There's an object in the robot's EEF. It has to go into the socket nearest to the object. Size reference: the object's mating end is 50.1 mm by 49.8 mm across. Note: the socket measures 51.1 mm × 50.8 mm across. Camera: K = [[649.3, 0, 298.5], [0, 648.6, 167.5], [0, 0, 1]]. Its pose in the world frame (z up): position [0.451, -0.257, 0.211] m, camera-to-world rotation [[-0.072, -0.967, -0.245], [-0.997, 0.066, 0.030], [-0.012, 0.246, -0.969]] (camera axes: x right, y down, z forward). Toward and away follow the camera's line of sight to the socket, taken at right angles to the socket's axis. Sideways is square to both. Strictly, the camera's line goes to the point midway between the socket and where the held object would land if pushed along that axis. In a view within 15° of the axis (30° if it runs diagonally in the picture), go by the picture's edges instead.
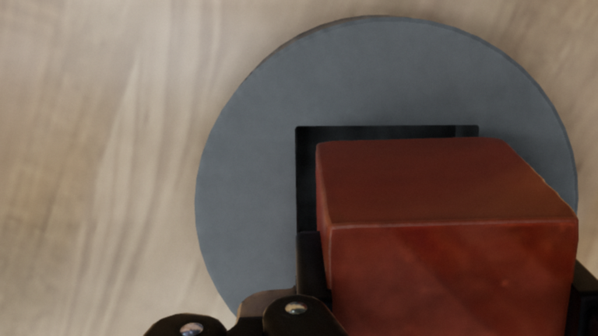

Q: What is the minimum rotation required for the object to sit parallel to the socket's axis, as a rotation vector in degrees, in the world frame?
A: [-1, 7, 0]

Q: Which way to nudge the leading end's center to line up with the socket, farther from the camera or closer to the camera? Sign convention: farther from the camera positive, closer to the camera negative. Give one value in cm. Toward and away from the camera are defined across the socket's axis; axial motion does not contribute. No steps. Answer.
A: -0.30

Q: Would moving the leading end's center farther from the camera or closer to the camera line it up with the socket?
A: Closer

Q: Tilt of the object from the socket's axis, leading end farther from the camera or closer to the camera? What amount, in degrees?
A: Closer, 7 degrees

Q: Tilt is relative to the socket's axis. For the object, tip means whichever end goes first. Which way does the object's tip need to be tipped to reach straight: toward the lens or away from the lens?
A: Away from the lens, by 7°.

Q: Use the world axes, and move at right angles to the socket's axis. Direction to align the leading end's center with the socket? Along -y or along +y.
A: +y

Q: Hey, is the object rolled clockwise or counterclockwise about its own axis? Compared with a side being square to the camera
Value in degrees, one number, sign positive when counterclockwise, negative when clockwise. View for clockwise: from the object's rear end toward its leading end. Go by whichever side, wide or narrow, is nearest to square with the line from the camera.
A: -20

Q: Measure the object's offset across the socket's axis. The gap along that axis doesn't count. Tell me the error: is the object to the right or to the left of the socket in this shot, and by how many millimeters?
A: To the right, 4.2 millimeters

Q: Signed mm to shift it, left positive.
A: 4.2 mm

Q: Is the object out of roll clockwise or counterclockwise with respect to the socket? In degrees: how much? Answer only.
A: Counterclockwise, 1 degree

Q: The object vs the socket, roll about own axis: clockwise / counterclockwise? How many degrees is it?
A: Counterclockwise, 1 degree

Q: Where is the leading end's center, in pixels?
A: [405, 222]

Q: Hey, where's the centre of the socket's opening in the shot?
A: [385, 213]

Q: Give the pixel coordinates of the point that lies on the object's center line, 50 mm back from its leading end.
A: [445, 328]

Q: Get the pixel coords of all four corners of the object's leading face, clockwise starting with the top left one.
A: [314, 140], [501, 134], [487, 296], [318, 301]

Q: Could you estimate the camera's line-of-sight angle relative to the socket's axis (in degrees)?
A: 19 degrees

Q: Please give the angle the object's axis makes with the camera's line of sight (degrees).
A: 28 degrees

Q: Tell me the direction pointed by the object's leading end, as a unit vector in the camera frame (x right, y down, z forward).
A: [-0.01, -0.36, 0.93]

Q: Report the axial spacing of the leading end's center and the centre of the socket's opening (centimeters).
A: 0.43 cm

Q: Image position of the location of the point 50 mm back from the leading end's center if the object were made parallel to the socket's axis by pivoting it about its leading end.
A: [441, 302]

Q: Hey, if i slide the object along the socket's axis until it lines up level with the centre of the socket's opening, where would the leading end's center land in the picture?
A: [403, 217]
